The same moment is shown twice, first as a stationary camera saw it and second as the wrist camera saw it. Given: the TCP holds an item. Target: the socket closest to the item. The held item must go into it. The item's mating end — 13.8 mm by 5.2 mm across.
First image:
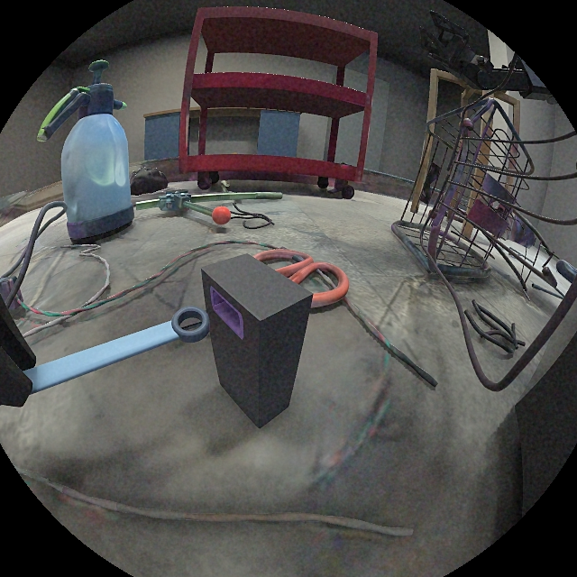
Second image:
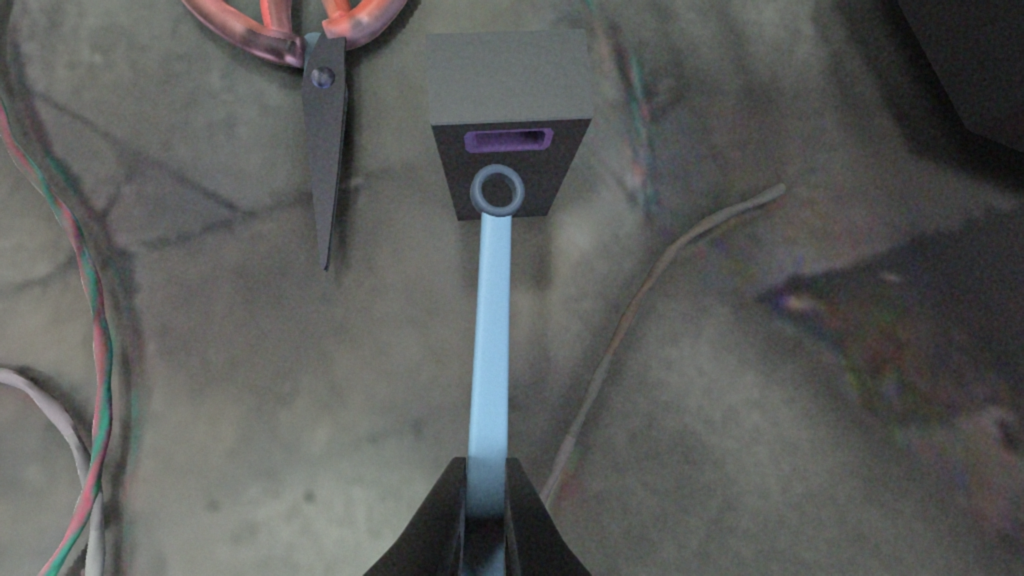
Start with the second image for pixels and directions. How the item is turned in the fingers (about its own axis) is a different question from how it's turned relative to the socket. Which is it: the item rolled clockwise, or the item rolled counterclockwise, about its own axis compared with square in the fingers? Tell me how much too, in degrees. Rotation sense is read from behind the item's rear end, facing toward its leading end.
clockwise, 11.2°
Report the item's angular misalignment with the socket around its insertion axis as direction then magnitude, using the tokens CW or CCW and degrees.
CW 10.5
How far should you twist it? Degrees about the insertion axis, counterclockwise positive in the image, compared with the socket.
+10.5
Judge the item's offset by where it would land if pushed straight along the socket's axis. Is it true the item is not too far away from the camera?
No
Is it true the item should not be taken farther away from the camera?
Yes
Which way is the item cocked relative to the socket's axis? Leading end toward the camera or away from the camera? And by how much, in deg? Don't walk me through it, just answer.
toward, 0.3°
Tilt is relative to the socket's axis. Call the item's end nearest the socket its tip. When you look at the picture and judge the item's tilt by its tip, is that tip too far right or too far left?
The tip is too far right.
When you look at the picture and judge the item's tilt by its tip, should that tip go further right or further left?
The tip should go further left.
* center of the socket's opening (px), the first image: [225, 311]
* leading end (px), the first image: [208, 317]
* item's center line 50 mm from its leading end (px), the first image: [82, 362]
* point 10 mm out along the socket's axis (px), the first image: [201, 322]
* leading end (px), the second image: [498, 166]
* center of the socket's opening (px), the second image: [508, 141]
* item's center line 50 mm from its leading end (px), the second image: [490, 362]
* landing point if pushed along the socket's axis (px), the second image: [496, 145]
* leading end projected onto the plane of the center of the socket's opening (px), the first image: [221, 311]
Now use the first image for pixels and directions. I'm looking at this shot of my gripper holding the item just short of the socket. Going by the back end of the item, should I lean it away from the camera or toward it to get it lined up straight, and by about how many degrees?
Toward the camera, 5.0°
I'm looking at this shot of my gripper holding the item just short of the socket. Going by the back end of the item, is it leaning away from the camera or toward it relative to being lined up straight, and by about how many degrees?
Away from the camera, 5.0°
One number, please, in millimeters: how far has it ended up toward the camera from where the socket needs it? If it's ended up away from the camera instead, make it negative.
-3.5 mm
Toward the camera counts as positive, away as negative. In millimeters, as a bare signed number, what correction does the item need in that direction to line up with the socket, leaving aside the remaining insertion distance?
3.5
